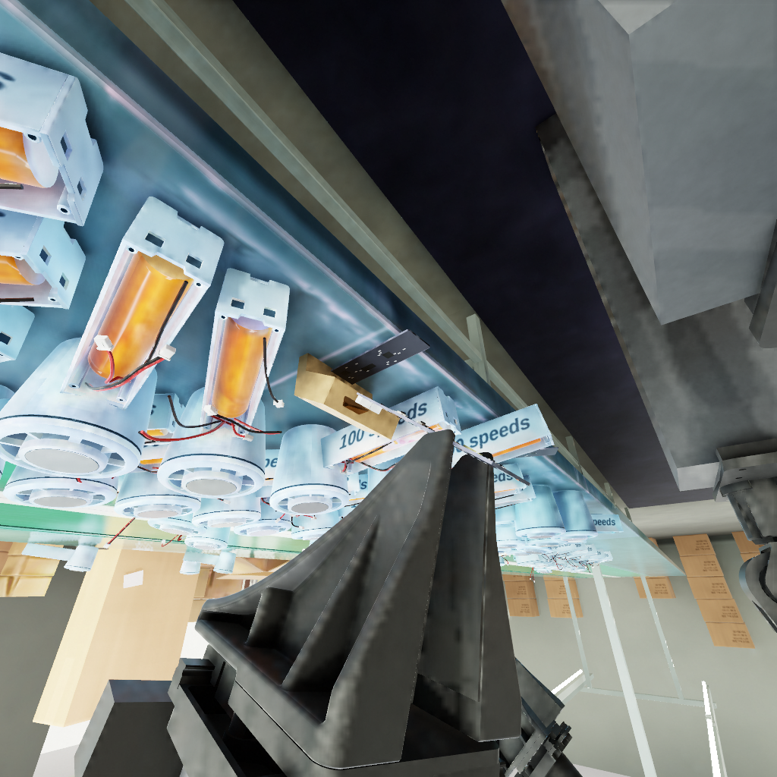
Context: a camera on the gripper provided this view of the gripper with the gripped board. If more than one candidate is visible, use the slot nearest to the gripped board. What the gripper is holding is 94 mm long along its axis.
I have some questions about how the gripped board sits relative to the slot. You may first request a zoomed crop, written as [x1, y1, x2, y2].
[340, 320, 520, 500]
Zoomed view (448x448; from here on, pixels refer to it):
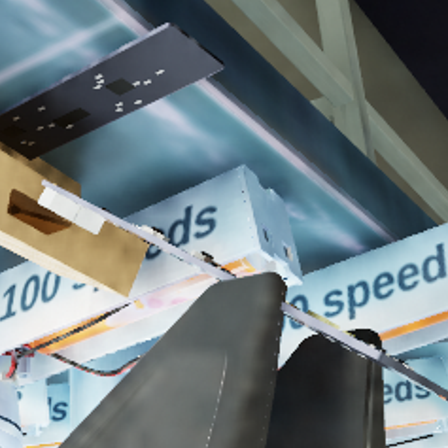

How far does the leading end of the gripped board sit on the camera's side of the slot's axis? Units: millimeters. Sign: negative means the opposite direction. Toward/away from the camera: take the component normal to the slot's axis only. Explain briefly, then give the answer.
Leading end at (73, 209), slot at (38, 216)
Gap along the axis ≈ 11.3 mm
Pushed straight in, it lands at (36, 199)
Its miss has a component of 6.7 px toward the camera
Scale that way ≈ 3.36 px/mm
Offset = 6.7 / 3.36 = 2.0 mm
Answer: 2.0

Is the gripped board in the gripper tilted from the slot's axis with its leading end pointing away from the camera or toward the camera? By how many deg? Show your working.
If it were straight, the gripped board would be seen about 46° from end-on
It's seen about 30° from end-on
Its back end leans 46 - 30 = 16° toward the camera, so its leading end points away from the camera
Answer: Away, 16 deg

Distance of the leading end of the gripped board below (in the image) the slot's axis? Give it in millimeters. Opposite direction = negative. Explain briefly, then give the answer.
Leading end at (73, 209), slot at (38, 216)
Gap along the axis ≈ 11.3 mm
Pushed straight in, it lands at (36, 199)
Its miss has a component of 15.9 px up in the image
Scale that way ≈ 4.64 px/mm
Offset = 15.9 / 4.64 = 3.4 mm
Answer: -3.4

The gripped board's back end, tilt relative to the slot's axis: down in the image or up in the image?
Down

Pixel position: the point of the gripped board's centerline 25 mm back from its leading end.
(133, 241)

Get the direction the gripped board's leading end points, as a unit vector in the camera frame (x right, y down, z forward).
[-0.49, -0.20, 0.85]

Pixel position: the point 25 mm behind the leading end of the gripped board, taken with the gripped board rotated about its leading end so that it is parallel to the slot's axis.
(165, 233)
